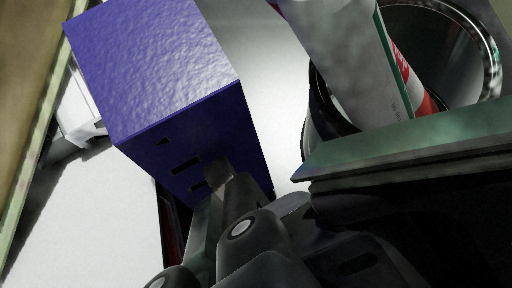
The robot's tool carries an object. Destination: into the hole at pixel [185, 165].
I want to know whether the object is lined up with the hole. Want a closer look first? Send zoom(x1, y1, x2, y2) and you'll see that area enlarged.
zoom(150, 110, 270, 230)
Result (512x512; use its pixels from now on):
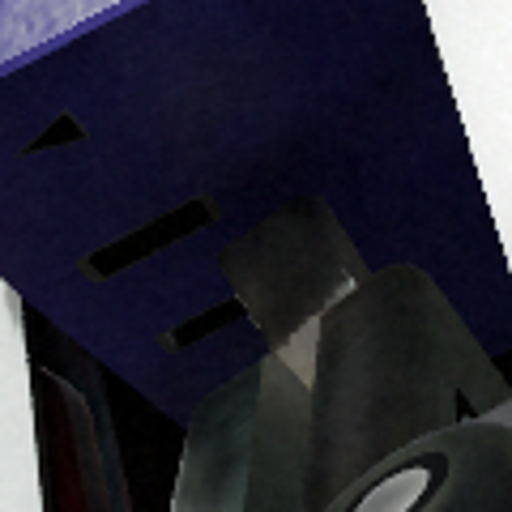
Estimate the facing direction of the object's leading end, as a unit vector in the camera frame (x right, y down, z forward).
[-0.53, -0.82, 0.20]
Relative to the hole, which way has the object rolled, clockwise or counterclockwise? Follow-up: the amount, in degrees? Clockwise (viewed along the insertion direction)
20° counterclockwise
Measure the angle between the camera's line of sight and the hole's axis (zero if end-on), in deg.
68
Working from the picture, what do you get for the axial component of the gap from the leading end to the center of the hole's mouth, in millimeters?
3.2
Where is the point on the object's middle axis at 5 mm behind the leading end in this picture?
(306, 287)
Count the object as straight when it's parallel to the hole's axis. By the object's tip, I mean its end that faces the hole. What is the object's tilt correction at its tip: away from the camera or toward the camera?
The tip needs 8° away from the camera.
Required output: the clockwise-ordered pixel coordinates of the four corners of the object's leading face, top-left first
(210, 256), (298, 191), (322, 191), (236, 254)
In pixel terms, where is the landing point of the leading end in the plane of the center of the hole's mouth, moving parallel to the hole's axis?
(245, 182)
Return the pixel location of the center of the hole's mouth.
(150, 238)
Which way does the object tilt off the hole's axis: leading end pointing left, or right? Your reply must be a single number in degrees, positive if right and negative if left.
-5
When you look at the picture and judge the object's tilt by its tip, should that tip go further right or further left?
The tip should go further right.
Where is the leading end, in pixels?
(266, 223)
